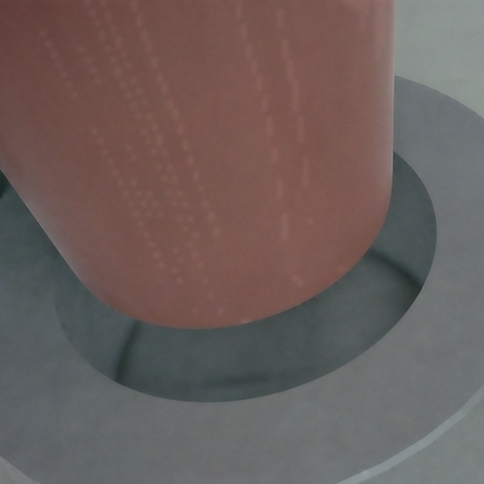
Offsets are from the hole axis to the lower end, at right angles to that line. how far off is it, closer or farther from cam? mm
farther, 7.4 mm
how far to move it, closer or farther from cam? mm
closer, 7.4 mm
